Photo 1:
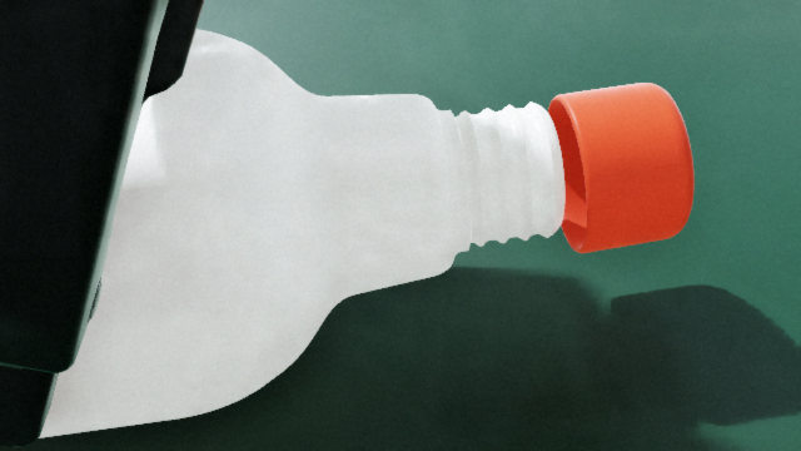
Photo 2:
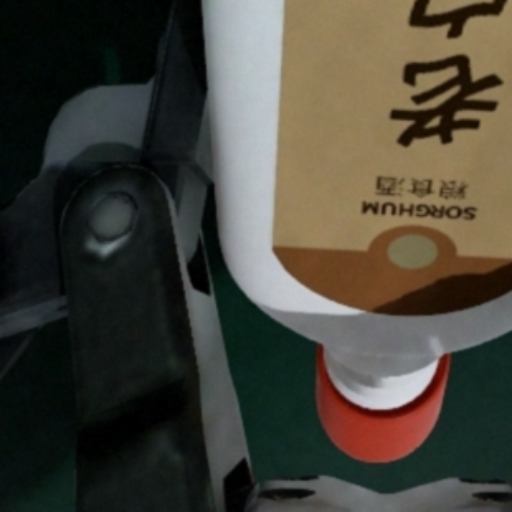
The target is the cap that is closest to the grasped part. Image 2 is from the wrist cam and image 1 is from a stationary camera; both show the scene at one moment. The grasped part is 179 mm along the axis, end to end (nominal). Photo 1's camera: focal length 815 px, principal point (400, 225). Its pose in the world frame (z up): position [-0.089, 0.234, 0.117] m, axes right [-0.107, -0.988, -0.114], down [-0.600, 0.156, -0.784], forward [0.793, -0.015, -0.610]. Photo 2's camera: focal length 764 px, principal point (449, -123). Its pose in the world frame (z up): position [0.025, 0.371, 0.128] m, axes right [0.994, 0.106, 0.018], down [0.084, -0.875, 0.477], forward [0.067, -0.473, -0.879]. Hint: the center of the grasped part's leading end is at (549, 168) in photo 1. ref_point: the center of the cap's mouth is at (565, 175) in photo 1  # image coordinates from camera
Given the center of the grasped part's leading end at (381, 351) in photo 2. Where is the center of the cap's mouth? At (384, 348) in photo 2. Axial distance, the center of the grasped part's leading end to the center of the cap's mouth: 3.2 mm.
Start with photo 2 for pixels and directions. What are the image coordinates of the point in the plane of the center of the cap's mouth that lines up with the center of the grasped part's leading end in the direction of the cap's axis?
(380, 359)
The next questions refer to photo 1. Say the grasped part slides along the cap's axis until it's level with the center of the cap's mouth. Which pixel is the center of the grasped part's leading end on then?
(566, 166)
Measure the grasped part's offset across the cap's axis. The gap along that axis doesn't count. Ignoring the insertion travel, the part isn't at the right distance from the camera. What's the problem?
It's too close to the camera.
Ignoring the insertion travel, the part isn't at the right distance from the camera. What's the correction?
Move it farther from the camera.
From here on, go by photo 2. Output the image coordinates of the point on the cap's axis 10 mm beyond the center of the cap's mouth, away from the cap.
(387, 321)
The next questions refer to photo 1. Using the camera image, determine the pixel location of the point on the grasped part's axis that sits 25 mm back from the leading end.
(411, 186)
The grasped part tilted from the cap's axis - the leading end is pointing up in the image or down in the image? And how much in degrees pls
1 degree down
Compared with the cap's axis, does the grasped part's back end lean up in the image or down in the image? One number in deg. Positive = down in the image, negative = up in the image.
-1
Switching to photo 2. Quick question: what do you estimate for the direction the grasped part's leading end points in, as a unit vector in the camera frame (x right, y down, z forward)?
[-0.11, 0.86, 0.50]
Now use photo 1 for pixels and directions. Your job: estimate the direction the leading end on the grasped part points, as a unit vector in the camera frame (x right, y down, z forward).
[0.99, -0.13, 0.03]
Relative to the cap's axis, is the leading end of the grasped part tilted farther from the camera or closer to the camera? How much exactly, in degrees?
1 degree farther
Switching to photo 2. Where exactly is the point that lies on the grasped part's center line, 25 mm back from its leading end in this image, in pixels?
(389, 281)
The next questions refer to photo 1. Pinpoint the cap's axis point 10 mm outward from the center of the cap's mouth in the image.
(511, 183)
